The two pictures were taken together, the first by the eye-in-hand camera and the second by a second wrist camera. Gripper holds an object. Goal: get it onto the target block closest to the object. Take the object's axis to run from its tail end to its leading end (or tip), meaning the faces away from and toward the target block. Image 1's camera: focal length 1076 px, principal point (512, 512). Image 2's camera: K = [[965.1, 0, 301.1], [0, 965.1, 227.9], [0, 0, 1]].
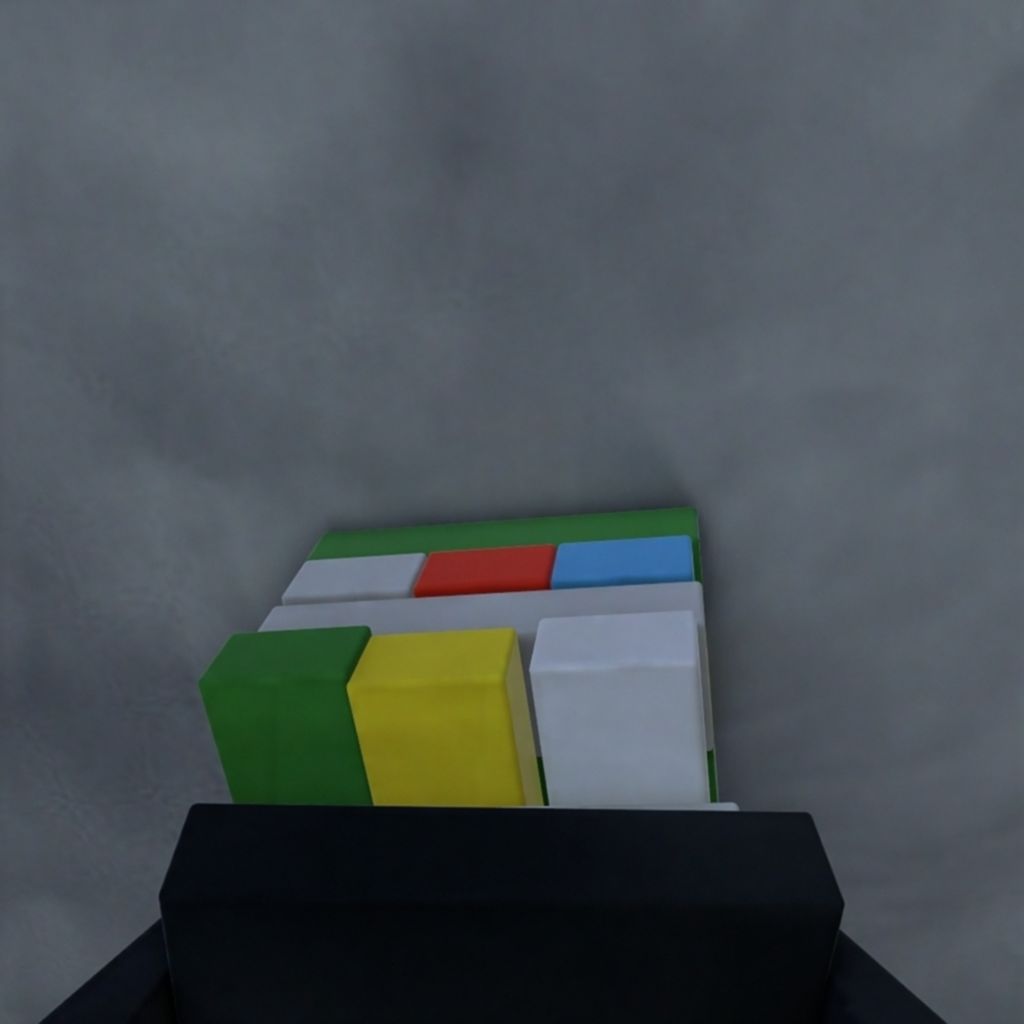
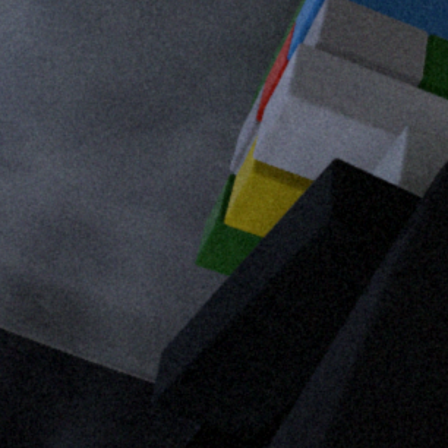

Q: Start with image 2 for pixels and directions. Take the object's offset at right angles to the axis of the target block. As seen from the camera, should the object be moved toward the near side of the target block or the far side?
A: far
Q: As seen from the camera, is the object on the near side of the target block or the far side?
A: near
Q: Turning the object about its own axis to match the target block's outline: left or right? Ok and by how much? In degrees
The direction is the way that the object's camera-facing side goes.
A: left, 10°
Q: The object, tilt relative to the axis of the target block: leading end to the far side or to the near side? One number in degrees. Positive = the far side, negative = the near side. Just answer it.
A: 7
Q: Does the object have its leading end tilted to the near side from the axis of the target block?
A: no
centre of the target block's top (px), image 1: (435, 745)
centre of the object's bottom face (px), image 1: (500, 877)
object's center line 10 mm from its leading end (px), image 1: (502, 975)
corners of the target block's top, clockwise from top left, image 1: (341, 683), (506, 675), (527, 806), (371, 810)
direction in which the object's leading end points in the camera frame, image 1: [-0.02, -0.45, 0.89]
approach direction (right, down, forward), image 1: [0.13, -0.41, 0.91]
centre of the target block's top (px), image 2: (282, 215)
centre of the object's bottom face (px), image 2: (287, 286)
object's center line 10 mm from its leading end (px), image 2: (282, 345)
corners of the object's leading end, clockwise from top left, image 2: (335, 154), (445, 206), (252, 384), (160, 351)
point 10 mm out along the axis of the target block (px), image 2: (270, 267)
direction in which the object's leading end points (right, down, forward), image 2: [0.05, -0.75, 0.66]
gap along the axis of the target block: 0.0177 m
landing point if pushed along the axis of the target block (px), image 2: (308, 187)
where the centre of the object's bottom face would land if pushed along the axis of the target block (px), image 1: (525, 751)
